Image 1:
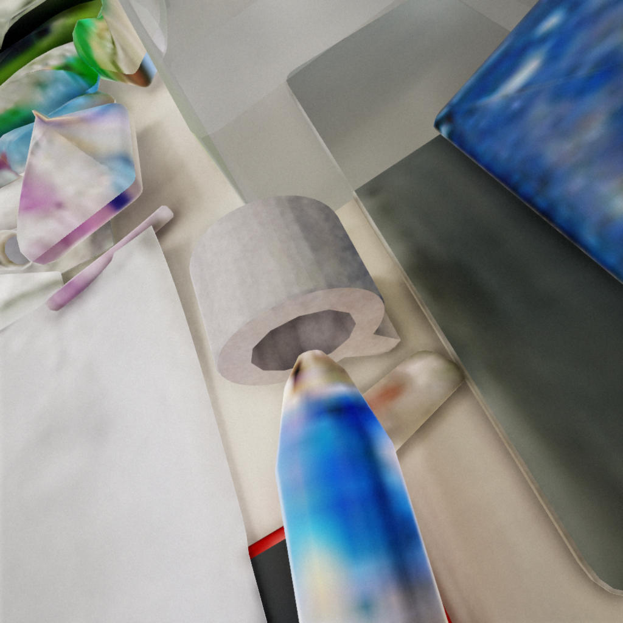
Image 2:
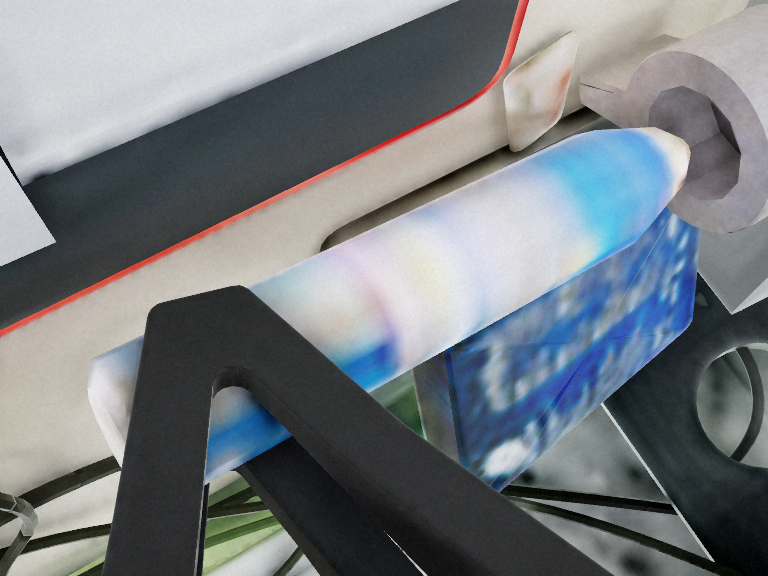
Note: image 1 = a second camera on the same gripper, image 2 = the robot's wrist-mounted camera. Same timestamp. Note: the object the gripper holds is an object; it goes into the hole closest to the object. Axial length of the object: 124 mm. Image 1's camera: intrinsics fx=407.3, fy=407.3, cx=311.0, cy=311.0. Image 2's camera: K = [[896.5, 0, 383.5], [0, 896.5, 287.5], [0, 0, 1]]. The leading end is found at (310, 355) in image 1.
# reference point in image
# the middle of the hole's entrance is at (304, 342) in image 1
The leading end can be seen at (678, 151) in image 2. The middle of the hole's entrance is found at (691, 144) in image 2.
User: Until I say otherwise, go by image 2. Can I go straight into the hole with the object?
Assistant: Not yet. Swing the object's rear end 8° to the far side, pivoting on its leading end. Then push it straight in.
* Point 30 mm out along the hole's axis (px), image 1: (357, 473)
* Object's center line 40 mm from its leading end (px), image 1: (358, 558)
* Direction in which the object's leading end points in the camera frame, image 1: [-0.21, -0.85, 0.49]
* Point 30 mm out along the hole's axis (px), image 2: (579, 204)
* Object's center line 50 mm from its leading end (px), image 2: (497, 243)
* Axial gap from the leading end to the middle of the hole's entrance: 3.5 mm
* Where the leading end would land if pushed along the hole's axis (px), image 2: (690, 144)
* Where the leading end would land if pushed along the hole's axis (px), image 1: (305, 342)
